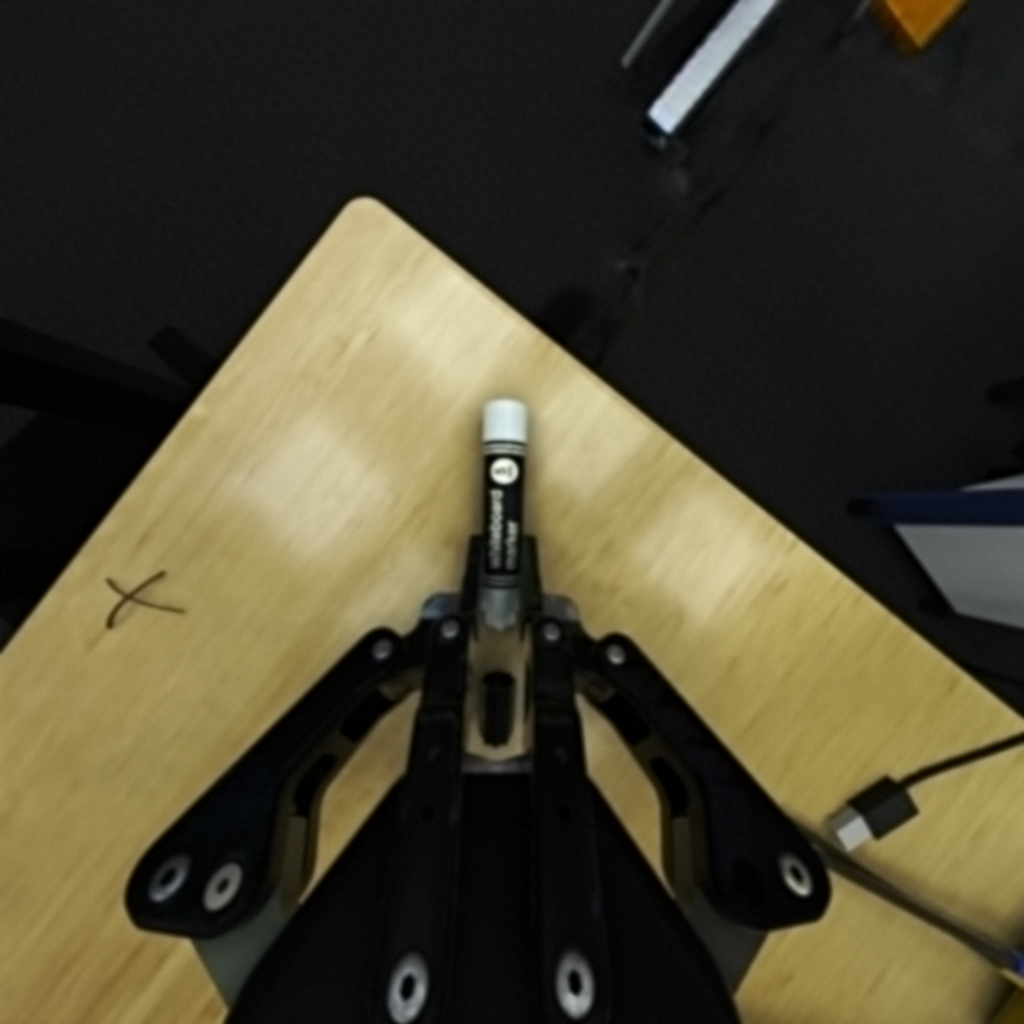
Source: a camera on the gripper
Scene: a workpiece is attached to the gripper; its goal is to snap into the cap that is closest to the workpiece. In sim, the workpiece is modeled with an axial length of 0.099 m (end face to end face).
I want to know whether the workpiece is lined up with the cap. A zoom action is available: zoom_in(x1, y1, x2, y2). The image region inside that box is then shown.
zoom_in(410, 500, 620, 710)
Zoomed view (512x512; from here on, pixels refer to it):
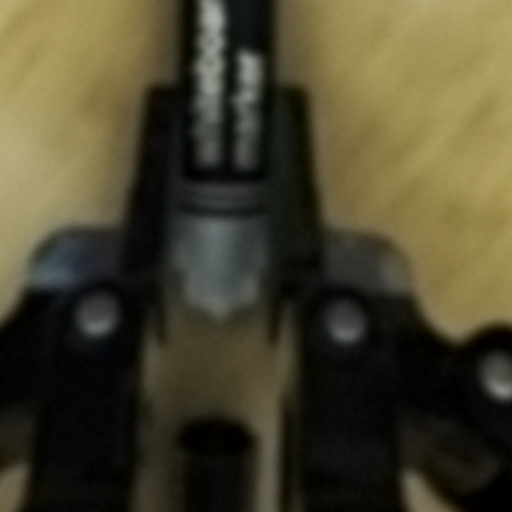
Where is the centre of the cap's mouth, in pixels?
x=214, y=437
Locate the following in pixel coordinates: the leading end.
x=219, y=318
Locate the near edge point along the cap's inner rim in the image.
x=214, y=460
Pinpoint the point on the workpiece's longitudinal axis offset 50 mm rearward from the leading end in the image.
x=226, y=46
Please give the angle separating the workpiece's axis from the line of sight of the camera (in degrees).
66 degrees
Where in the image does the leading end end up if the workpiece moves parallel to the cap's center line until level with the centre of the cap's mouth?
x=214, y=442
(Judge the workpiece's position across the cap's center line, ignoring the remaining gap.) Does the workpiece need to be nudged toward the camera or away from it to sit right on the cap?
Away from it
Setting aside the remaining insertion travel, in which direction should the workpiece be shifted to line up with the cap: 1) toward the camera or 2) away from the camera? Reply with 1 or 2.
2
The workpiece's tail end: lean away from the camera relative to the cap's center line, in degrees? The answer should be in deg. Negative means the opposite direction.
-1
